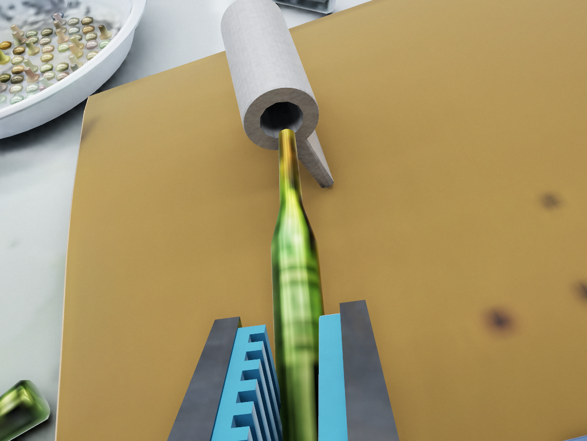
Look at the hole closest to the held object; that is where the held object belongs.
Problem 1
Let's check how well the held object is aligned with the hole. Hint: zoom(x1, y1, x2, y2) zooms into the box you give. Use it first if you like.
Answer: zoom(200, 20, 440, 260)
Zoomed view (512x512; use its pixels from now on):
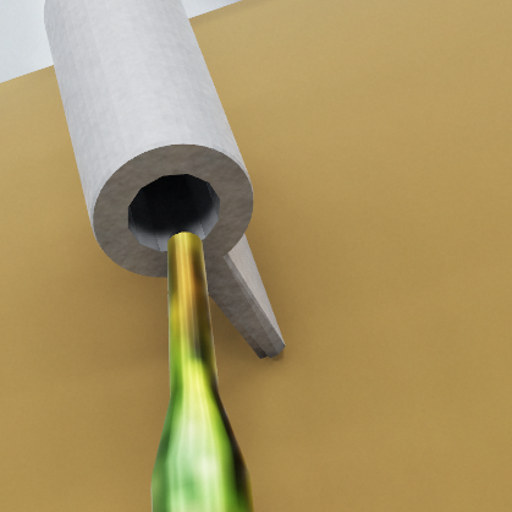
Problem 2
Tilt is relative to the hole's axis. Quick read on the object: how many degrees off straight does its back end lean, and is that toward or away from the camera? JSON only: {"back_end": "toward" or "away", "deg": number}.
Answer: {"back_end": "away", "deg": 7}
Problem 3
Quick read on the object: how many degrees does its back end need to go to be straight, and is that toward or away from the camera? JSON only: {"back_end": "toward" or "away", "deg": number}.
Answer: {"back_end": "toward", "deg": 7}
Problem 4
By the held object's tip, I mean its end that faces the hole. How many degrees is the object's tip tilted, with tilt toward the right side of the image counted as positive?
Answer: 10°
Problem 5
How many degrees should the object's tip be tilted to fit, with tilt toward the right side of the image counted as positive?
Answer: -10°
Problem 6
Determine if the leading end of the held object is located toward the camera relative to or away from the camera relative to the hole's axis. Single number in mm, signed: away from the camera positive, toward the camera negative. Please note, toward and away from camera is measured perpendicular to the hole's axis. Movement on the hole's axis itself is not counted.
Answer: -1.6
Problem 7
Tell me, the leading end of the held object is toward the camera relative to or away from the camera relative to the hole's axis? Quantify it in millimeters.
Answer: Toward, 1.6 mm
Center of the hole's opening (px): (174, 213)
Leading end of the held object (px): (184, 244)
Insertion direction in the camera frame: [-0.20, -0.72, 0.67]
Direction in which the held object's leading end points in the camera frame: [-0.06, -0.83, 0.56]
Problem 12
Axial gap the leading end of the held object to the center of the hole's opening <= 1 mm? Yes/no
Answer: No
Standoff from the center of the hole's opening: 6.6 mm
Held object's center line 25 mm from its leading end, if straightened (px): (247, 446)
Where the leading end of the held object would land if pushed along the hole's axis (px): (171, 200)
